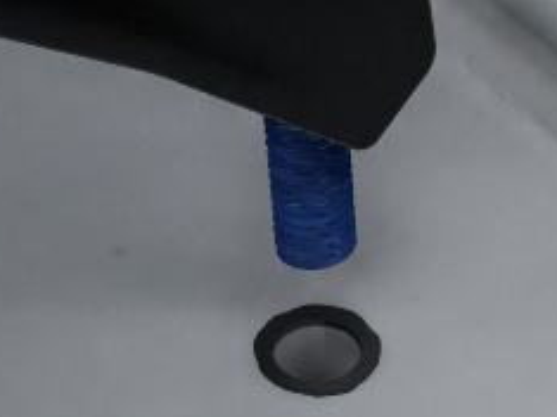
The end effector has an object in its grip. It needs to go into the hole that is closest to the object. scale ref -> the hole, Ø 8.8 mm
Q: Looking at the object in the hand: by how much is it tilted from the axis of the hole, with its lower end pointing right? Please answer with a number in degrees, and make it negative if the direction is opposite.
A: 3
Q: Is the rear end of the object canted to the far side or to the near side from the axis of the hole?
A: Far side
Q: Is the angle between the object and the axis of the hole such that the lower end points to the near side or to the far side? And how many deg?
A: 7 degrees to the near side
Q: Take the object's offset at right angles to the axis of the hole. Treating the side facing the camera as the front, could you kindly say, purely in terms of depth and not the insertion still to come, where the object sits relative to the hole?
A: Behind it
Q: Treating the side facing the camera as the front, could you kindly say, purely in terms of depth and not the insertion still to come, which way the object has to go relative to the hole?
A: Toward the front
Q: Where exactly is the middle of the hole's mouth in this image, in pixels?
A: [317, 349]
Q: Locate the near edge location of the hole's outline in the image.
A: [317, 381]
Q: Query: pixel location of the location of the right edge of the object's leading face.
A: [357, 244]
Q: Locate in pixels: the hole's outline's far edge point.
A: [316, 318]
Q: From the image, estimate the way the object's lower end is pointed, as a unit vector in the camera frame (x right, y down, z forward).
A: [0.01, 0.81, 0.59]
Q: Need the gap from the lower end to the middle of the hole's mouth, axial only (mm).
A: 9.9
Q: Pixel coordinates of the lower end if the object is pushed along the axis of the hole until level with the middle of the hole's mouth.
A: [316, 318]
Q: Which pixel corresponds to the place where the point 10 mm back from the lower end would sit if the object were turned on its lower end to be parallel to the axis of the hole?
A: [315, 170]
